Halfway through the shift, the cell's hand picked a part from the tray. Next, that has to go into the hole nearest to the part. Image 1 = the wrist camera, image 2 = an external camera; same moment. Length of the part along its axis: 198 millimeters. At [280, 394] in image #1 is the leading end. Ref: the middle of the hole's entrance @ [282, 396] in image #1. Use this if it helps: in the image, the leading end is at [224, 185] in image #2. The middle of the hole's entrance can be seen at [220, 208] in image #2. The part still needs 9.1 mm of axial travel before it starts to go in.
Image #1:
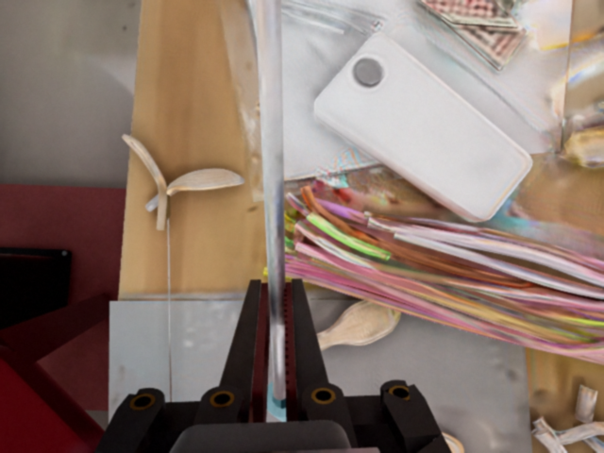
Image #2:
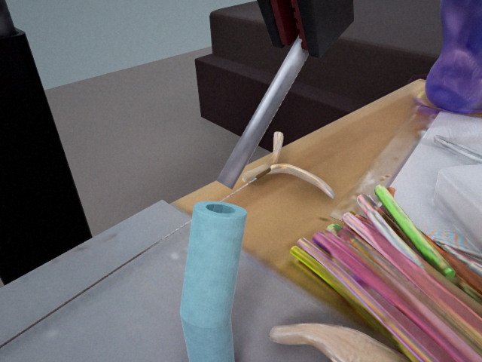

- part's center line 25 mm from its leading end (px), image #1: [279, 364]
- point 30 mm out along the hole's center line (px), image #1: [271, 386]
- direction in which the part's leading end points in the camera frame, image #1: [-0.01, 0.78, 0.63]
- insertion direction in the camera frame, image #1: [0.14, 0.48, 0.87]
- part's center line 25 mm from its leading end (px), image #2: [257, 126]
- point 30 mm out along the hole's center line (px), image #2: [232, 129]
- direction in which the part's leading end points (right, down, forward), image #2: [-0.49, 0.87, -0.01]
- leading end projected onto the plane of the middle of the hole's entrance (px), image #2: [220, 208]
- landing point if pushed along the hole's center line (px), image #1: [283, 397]
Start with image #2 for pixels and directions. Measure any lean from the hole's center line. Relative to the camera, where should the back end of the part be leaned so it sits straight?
Toward the camera
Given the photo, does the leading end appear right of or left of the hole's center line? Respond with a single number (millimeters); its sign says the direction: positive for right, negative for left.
0
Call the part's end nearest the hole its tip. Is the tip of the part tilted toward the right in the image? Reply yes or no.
no
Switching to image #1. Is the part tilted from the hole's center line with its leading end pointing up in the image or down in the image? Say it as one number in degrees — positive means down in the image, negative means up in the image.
22
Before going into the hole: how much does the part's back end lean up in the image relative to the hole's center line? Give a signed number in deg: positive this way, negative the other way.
22
